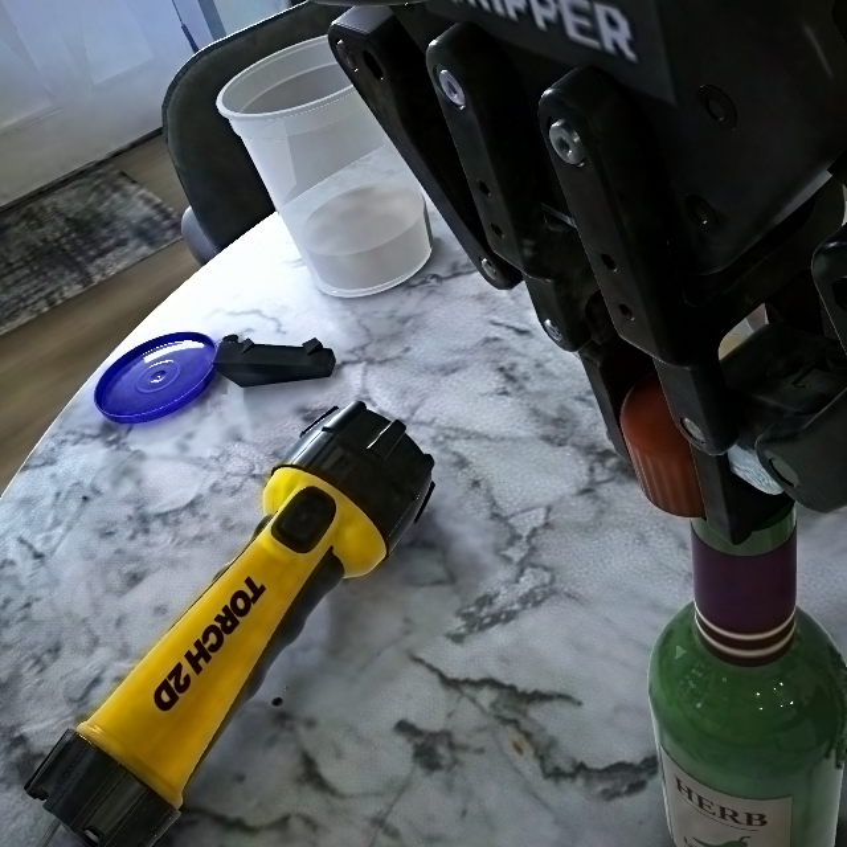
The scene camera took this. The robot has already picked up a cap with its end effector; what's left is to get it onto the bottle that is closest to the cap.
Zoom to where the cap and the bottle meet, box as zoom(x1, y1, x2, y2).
zoom(567, 350, 847, 630)
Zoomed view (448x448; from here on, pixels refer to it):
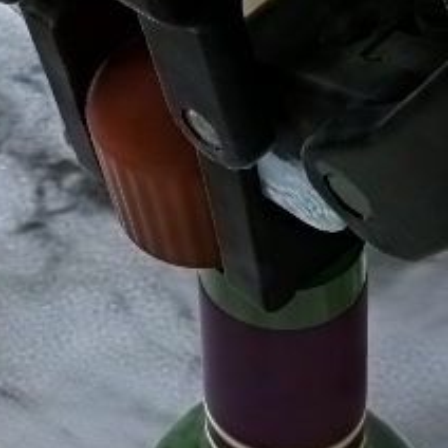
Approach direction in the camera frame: [0.25, 0.72, 0.65]
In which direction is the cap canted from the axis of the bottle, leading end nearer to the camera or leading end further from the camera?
Further
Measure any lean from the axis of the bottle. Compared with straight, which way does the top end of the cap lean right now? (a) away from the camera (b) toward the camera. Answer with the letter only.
b
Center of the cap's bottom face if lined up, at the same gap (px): (279, 213)
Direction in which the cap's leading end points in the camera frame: [0.36, 0.59, 0.72]
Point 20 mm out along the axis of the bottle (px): (278, 118)
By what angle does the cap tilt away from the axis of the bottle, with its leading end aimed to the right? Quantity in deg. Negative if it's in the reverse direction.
5
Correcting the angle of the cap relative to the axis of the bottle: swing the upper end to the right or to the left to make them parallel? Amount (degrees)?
Right, 5°
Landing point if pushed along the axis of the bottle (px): (208, 207)
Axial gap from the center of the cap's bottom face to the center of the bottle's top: 0.3 cm
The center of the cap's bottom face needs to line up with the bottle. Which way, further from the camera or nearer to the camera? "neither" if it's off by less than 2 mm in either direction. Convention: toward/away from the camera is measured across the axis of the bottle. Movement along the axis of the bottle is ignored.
Nearer
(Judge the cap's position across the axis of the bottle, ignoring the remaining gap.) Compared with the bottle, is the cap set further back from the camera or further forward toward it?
Further back
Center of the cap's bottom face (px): (206, 191)
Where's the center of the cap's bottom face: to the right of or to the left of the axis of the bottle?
Left
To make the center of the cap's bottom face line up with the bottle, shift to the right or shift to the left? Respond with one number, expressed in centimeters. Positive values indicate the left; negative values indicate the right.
-0.9
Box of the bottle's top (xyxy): [196, 171, 366, 291]
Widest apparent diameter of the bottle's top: 170 px
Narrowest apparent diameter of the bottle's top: 119 px
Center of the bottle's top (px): (279, 229)
